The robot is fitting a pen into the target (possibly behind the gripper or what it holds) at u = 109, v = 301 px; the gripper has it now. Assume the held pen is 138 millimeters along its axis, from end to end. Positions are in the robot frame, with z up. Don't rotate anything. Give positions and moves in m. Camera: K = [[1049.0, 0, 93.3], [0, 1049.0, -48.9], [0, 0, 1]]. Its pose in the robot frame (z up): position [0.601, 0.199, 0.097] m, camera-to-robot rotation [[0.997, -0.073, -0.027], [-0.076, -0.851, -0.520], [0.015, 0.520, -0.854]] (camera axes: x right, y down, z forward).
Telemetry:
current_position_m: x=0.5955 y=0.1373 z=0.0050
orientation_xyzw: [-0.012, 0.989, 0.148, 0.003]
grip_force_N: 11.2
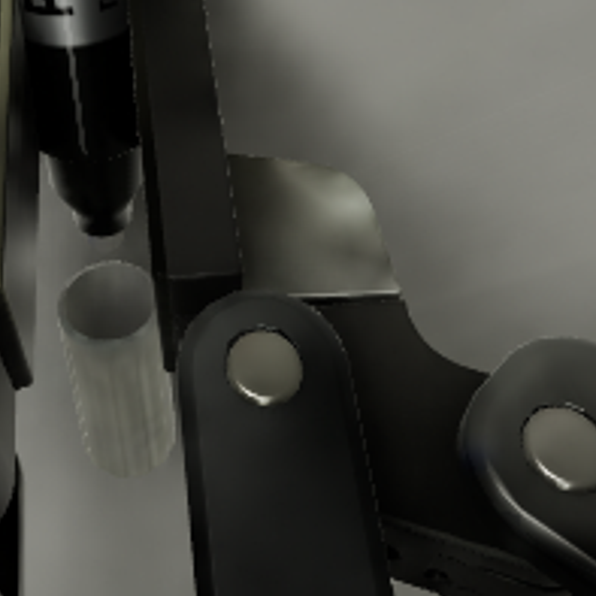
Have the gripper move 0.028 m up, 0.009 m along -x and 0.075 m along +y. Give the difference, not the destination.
x=-0.0090 y=0.0750 z=0.0280
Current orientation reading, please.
[-0.012, 0.989, 0.148, 0.003]
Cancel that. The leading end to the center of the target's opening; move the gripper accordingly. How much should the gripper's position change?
x=-0.0004 y=-0.0090 z=-0.0002
